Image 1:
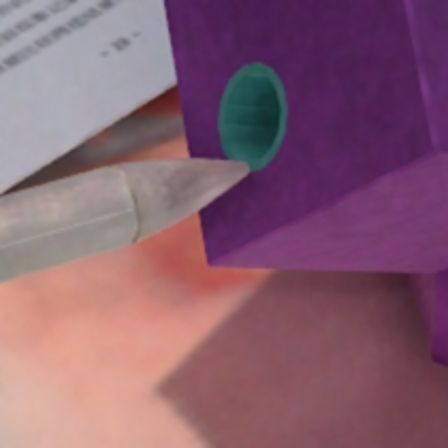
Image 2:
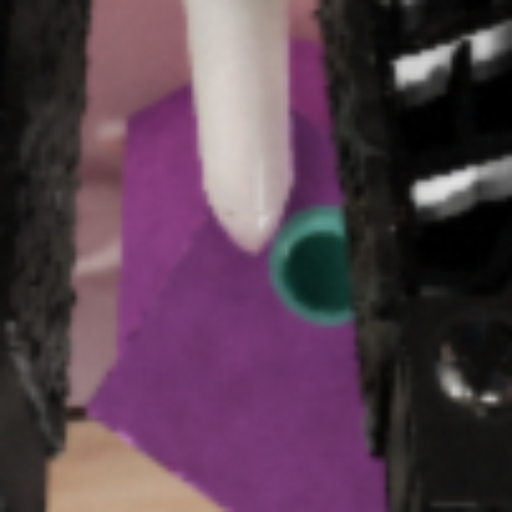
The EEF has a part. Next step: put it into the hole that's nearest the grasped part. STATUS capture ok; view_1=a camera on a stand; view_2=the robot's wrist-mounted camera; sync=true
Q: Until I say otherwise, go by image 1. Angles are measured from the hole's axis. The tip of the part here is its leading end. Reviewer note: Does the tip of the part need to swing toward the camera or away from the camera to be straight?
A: The tip needs to swing 12.7° away from the camera.
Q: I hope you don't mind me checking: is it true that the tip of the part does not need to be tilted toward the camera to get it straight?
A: Yes
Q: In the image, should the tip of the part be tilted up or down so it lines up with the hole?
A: down
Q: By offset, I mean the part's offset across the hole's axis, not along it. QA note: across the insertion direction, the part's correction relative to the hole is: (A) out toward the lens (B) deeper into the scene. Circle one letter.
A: B
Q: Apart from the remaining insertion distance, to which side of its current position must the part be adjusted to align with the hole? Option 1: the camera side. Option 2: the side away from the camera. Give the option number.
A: 2
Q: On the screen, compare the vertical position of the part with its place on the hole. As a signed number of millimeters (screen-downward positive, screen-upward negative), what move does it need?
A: -6 mm
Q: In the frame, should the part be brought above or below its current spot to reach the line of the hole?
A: Above
